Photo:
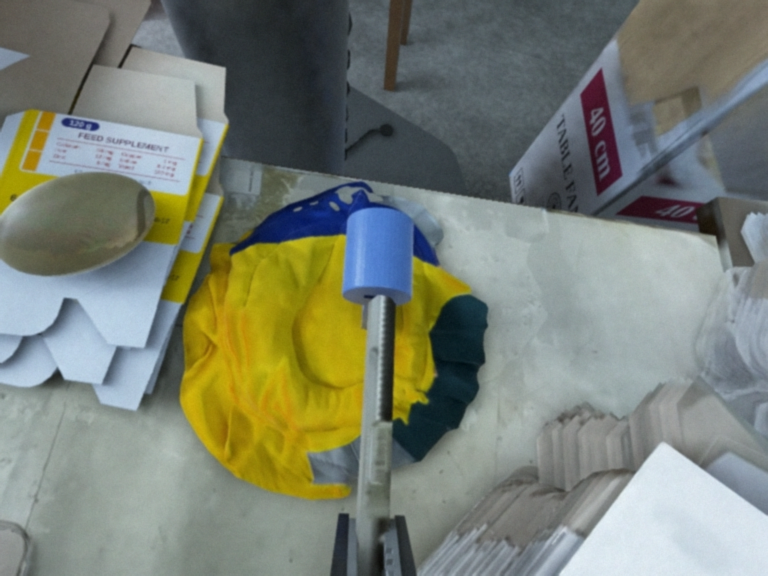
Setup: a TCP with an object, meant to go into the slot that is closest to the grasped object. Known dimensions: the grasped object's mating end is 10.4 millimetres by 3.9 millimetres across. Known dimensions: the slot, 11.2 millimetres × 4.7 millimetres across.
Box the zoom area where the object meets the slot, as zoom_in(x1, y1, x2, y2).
zoom_in(300, 260, 440, 400)
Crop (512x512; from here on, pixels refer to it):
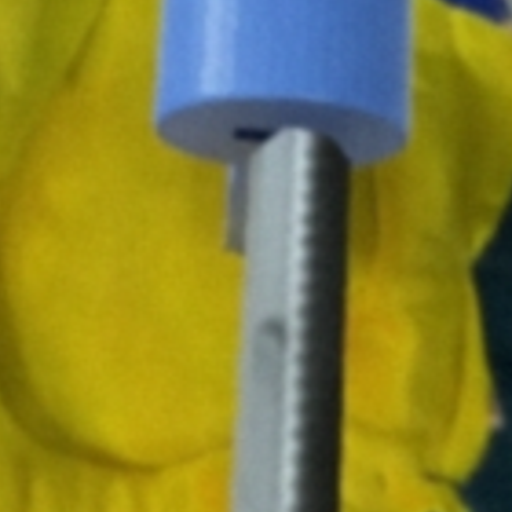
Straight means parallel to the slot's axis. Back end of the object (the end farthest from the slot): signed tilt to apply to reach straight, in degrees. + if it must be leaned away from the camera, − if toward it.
5.2°
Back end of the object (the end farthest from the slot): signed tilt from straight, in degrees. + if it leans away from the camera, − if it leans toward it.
-5.2°
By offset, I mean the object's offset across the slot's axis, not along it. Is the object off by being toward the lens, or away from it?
Toward the lens, 7.9 mm.
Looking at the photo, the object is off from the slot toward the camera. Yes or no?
Yes
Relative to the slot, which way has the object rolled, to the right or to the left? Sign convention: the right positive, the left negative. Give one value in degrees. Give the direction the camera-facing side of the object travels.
15.1
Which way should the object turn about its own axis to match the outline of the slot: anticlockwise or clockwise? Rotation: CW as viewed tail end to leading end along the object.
Anticlockwise
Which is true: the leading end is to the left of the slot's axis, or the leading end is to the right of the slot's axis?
Right
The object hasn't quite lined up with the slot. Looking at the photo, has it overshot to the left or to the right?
It has overshot to the right.
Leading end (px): [301, 136]
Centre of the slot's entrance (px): [281, 137]
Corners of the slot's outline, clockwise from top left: [235, 128], [331, 134], [326, 146], [232, 139]
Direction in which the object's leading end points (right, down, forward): [0.04, -0.92, 0.40]
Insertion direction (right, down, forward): [0.04, -0.95, 0.31]
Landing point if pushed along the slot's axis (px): [302, 117]
